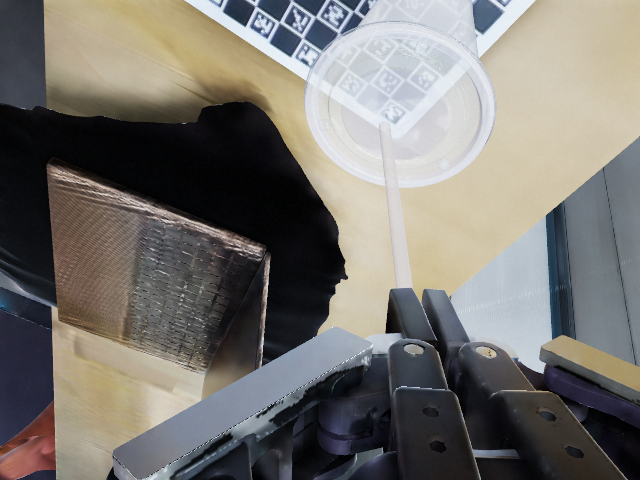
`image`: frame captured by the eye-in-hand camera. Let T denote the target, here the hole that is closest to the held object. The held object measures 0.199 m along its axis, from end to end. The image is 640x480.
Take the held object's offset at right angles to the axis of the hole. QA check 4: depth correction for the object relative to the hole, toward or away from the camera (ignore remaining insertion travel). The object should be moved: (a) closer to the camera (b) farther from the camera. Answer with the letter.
a
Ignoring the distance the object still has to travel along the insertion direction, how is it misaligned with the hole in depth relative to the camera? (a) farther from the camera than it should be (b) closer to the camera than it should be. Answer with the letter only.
a
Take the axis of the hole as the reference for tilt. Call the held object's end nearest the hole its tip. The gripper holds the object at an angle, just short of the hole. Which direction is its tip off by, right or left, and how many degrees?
Left, 11 degrees
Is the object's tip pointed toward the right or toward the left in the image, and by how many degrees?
Toward the left, 11°
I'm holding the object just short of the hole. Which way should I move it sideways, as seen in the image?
Right.
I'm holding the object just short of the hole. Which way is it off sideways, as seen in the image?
Left.
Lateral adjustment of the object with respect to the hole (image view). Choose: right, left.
Right
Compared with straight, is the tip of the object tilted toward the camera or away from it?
The tip is tilted 9° away from the camera.
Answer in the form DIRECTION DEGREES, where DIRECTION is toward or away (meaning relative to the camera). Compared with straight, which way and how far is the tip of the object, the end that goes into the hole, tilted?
away 9
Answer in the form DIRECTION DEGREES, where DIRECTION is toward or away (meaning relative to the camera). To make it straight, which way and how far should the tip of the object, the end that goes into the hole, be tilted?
toward 9
